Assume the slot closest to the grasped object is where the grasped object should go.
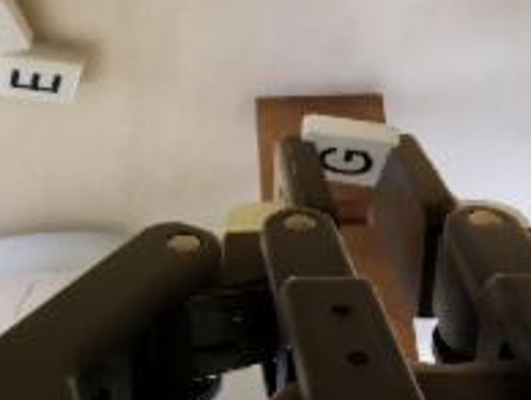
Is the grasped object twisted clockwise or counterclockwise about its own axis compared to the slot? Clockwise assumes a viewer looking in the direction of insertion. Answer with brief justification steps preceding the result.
Across its leading end, its midline runs from [297, 168] to [384, 180]
Matched to the slot, that would run from [297, 175] to [384, 173]
So it's rolled about 11° clockwise
So: Clockwise

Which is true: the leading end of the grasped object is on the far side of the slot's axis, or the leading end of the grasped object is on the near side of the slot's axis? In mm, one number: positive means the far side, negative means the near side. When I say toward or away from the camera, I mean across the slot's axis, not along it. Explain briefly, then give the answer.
Leading end at [340, 174], slot at [331, 213]
Gap along the axis ≈ 14.8 mm
Pushed straight in, it lands at [333, 200]
Its miss has a component of 13.1 px to the far side
Scale that way ≈ 3.95 px/mm
Offset = 13.1 / 3.95 = 3.3 mm
So: 3.3

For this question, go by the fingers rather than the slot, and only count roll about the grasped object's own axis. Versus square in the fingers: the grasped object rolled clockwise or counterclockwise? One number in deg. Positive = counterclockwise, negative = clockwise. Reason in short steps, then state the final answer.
Across its leading end, its midline runs from [297, 168] to [384, 180]
Square in the fingers, that would run from [297, 175] to [384, 173]
So it's rolled about 11° clockwise
So: -11
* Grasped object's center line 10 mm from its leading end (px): [346, 151]
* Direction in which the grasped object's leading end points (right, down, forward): [0.02, 0.56, 0.83]
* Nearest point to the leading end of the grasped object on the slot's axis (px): [337, 187]
